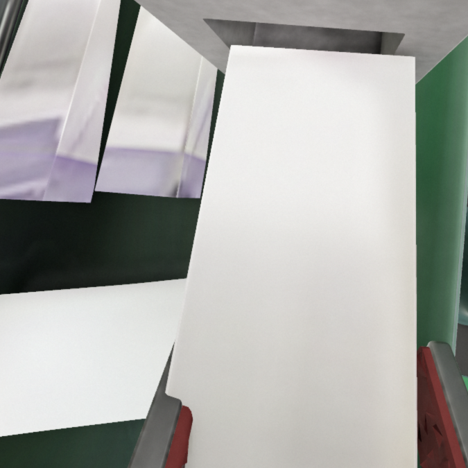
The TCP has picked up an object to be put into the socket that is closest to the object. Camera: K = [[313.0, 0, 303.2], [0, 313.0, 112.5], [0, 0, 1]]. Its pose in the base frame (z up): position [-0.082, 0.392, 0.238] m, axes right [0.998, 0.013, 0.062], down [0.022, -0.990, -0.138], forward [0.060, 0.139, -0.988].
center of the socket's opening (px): (307, 56)
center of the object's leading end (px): (320, 83)
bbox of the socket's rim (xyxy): [201, 18, 405, 82]
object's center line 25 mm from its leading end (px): (314, 158)
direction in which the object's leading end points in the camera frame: [0.10, -0.95, 0.29]
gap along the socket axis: 6 mm
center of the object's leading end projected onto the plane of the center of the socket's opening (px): (322, 64)
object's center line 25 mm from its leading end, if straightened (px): (312, 158)

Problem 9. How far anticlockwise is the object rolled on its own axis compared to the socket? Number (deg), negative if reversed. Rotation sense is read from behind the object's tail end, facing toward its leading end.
-1

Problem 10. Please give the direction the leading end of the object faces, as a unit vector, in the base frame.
[0.10, 0.98, -0.15]

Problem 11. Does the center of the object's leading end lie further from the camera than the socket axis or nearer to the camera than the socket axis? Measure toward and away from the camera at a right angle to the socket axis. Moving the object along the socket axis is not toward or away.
further

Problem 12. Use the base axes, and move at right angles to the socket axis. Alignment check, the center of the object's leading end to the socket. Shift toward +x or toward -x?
-x

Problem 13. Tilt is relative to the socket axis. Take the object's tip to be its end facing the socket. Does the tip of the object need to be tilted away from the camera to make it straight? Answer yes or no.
no

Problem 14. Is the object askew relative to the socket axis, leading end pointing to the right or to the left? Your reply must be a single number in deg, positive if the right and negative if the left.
-1

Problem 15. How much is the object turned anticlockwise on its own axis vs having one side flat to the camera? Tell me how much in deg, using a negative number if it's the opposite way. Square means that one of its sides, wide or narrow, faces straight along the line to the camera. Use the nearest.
2

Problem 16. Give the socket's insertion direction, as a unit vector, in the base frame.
[0.11, 0.99, 0.00]
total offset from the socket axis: 8 mm
